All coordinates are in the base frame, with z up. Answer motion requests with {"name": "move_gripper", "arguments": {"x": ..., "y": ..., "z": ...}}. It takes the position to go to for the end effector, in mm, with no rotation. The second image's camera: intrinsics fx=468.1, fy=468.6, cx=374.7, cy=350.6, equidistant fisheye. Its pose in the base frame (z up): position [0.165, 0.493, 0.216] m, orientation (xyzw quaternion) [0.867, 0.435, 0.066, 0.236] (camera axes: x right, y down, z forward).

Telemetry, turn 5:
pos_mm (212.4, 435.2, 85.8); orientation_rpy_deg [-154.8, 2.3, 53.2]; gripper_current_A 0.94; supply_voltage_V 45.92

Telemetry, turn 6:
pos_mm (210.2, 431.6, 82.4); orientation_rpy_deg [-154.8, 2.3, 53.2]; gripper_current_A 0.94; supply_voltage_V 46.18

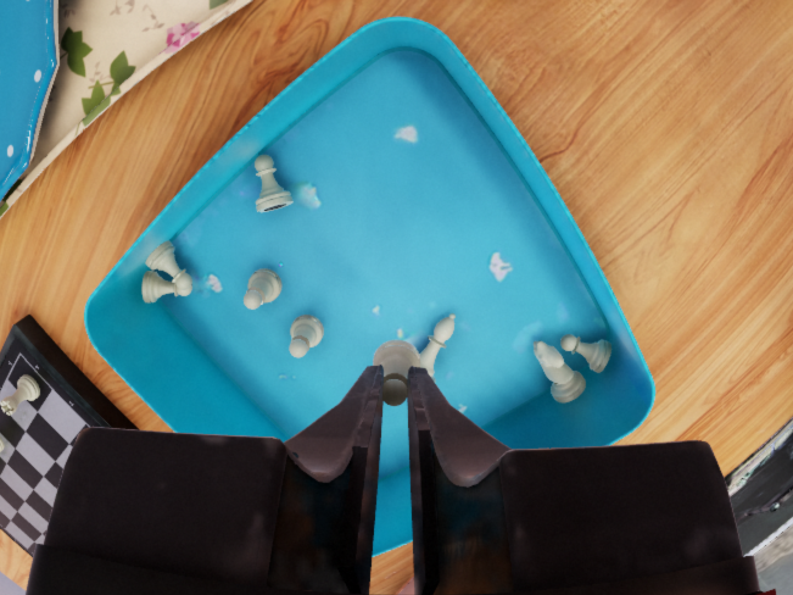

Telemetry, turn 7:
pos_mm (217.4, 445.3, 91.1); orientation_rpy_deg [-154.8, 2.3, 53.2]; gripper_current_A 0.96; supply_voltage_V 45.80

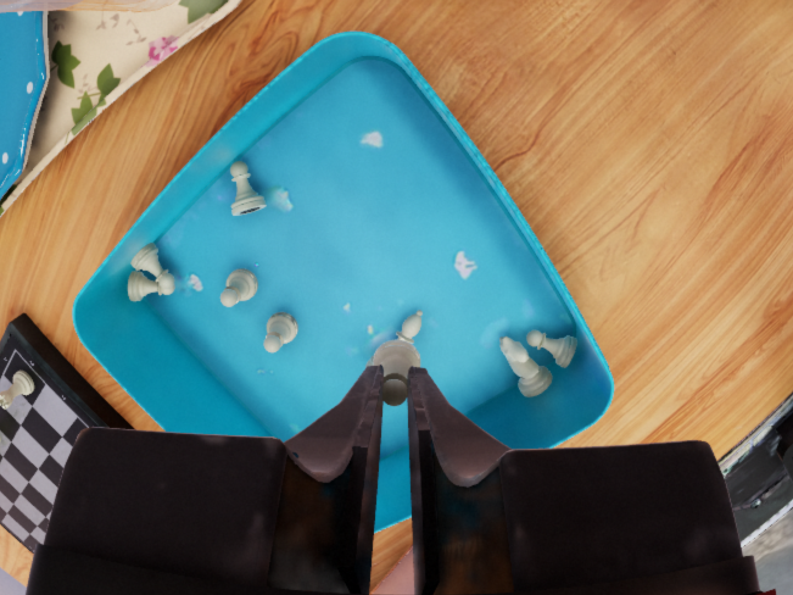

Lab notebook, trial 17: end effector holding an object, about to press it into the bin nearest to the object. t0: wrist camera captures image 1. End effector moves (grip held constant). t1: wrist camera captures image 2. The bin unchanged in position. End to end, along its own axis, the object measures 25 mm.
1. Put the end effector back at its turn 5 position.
{"name": "move_gripper", "arguments": {"x": 212.4, "y": 435.2, "z": 85.8}}
